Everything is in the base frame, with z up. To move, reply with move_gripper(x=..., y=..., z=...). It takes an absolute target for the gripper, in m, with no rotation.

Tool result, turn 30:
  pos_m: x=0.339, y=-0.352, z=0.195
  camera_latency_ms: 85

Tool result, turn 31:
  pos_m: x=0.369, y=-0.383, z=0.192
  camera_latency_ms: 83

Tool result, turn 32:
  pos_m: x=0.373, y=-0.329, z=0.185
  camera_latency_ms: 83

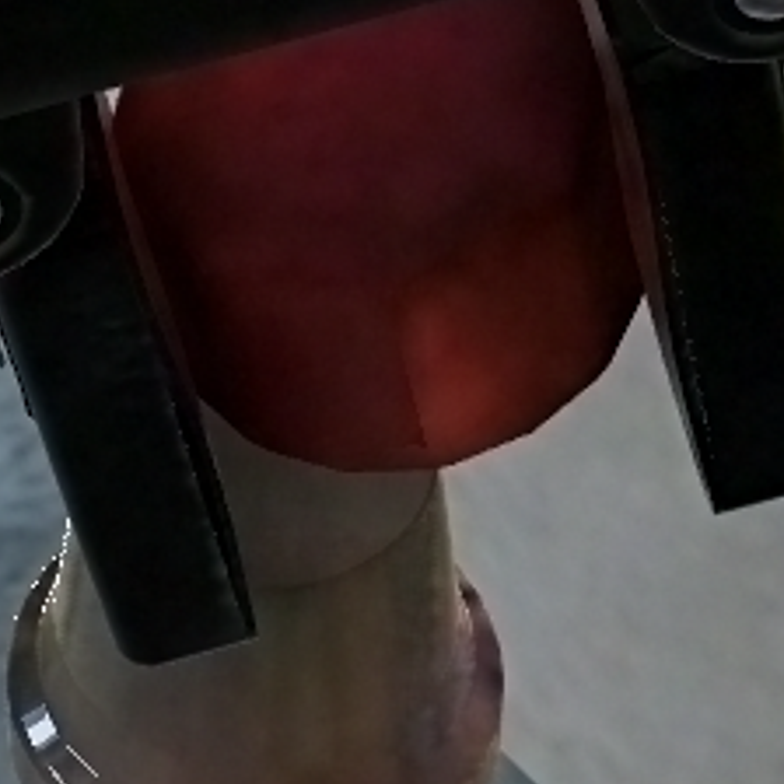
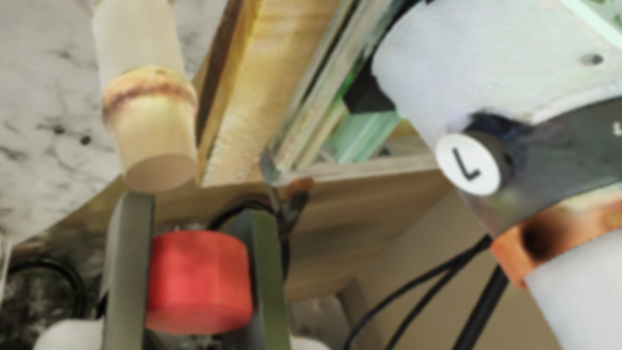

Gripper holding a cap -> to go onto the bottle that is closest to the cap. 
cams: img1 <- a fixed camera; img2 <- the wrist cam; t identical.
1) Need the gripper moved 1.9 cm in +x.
move_gripper(x=0.392, y=-0.329, z=0.185)
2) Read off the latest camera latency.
83 ms
